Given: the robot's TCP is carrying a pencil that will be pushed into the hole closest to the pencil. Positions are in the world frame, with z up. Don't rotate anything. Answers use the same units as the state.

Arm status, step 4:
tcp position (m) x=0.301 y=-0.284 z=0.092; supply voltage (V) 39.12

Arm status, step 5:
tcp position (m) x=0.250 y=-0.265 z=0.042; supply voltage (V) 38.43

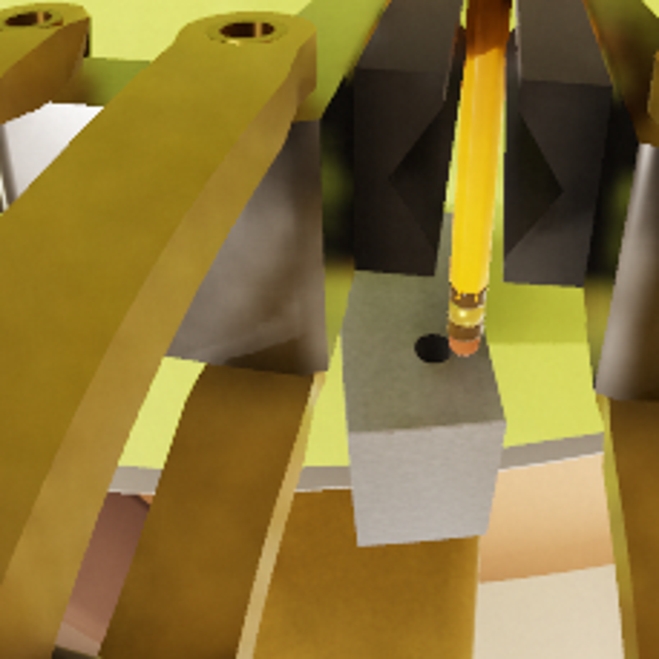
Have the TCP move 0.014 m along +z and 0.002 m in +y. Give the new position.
x=0.250 y=-0.263 z=0.056
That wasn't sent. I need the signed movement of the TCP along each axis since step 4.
x=-0.051 y=0.019 z=-0.050
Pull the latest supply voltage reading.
38.43 V
